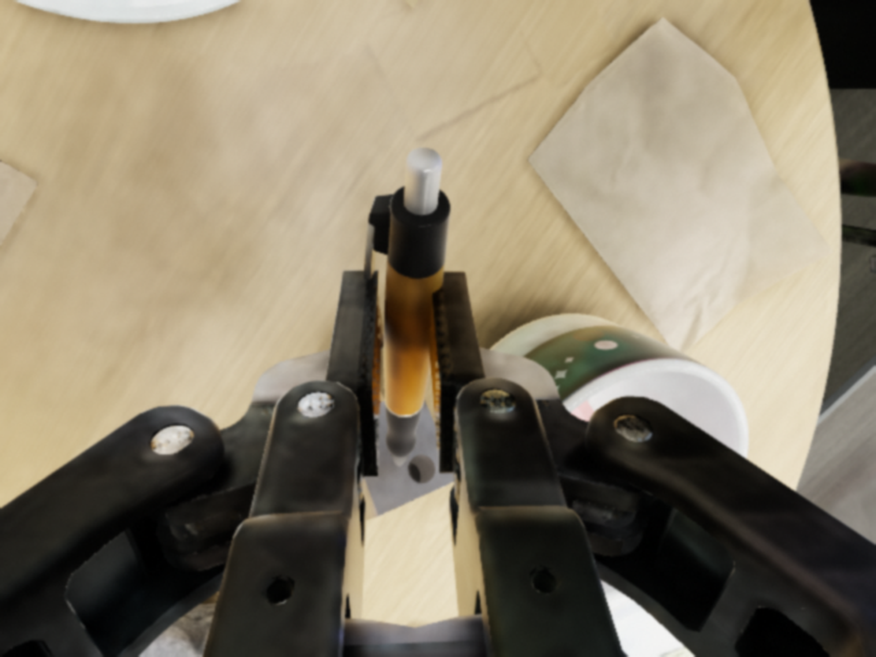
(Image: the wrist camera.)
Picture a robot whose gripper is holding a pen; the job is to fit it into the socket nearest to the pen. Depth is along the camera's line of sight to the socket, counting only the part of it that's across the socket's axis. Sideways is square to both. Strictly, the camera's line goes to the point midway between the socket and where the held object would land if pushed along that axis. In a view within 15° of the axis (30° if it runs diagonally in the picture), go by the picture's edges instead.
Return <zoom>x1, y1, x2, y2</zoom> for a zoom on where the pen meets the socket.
<zoom>330, 390, 470, 530</zoom>
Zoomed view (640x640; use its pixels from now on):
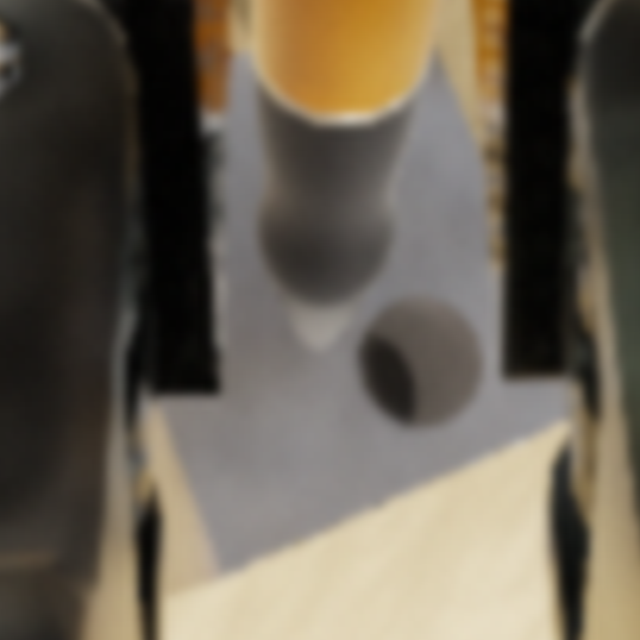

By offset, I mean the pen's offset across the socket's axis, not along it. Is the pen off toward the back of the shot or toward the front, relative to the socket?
Toward the front

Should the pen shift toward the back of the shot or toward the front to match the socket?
Toward the back

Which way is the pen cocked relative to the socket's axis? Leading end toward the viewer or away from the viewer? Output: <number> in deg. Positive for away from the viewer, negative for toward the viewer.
+8

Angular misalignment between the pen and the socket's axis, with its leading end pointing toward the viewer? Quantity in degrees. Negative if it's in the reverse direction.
-8

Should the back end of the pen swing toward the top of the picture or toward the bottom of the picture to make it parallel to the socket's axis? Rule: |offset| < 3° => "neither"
down

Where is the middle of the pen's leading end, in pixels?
(318, 332)

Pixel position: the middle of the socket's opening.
(421, 361)

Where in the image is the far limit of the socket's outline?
(475, 331)

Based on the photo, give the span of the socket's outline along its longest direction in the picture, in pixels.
133

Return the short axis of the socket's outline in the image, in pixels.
122

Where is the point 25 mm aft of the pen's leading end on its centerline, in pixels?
(328, 210)

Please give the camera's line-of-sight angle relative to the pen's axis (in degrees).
20

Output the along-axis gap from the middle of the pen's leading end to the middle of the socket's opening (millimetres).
4.1

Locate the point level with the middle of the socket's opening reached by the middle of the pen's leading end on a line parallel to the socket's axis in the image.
(303, 340)

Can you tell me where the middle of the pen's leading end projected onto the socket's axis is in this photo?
(437, 353)

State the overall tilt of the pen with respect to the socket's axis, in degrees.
17
